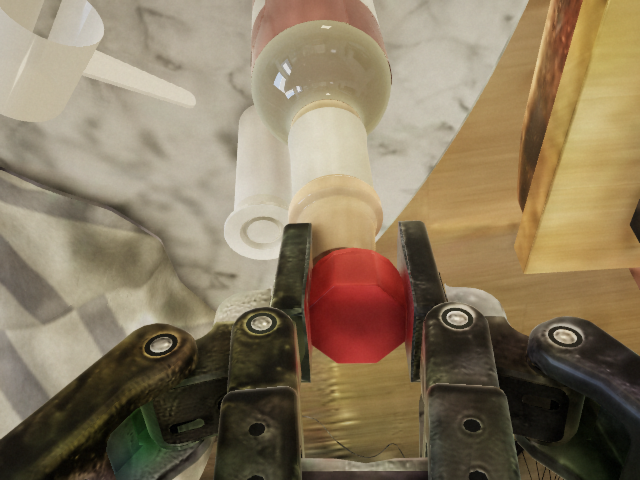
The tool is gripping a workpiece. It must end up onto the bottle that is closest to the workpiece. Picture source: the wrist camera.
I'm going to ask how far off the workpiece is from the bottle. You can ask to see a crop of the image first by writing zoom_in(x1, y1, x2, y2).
zoom_in(250, 200, 440, 390)
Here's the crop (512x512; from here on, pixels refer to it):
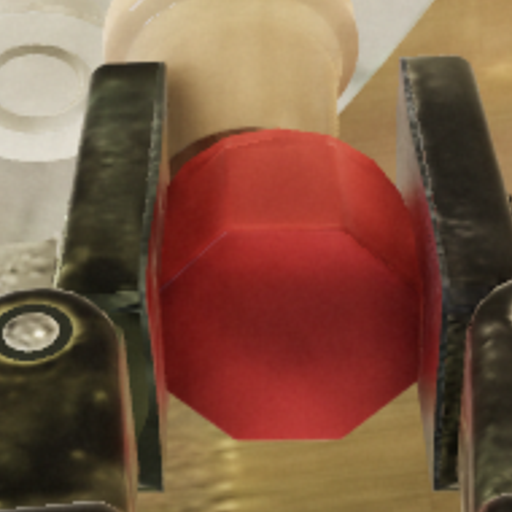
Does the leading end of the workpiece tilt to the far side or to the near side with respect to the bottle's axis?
far side
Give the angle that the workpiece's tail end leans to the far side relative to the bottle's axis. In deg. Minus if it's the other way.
-15
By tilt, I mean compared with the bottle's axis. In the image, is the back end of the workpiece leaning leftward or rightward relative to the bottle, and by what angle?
Leftward, 3°
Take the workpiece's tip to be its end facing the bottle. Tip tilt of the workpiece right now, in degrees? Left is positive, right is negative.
-3°
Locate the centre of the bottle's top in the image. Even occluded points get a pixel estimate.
(246, 191)
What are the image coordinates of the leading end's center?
(280, 238)
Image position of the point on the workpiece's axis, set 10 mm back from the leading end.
(284, 304)
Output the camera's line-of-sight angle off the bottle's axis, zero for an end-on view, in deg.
49
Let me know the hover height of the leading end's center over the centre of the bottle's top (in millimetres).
6.3
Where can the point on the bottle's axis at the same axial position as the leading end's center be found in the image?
(252, 242)
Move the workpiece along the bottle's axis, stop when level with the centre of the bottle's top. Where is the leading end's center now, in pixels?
(274, 187)
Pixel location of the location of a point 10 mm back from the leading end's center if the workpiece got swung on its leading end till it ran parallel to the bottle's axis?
(291, 325)
